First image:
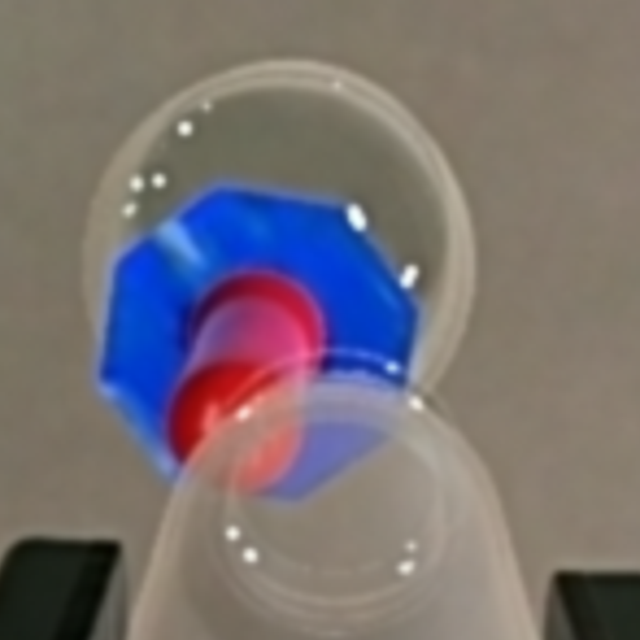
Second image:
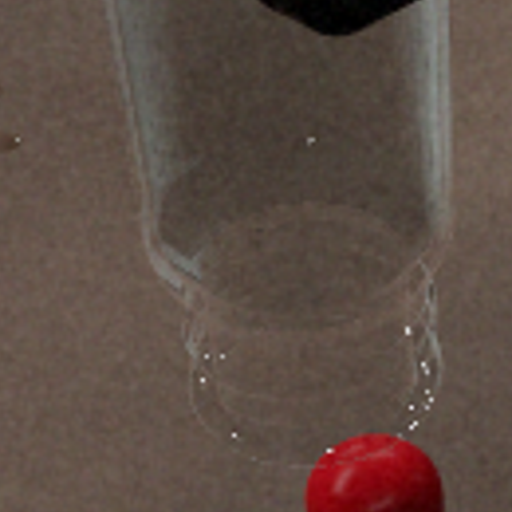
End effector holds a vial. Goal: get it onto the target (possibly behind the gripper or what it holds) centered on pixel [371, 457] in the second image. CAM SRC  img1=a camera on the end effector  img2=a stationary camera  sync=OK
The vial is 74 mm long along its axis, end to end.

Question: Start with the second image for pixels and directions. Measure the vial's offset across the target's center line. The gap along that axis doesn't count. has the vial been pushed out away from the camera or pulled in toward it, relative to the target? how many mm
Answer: pushed out away from the camera, 8.9 mm
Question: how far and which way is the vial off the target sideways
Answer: 4.3 mm left
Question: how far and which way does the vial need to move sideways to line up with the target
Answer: 4.3 mm right
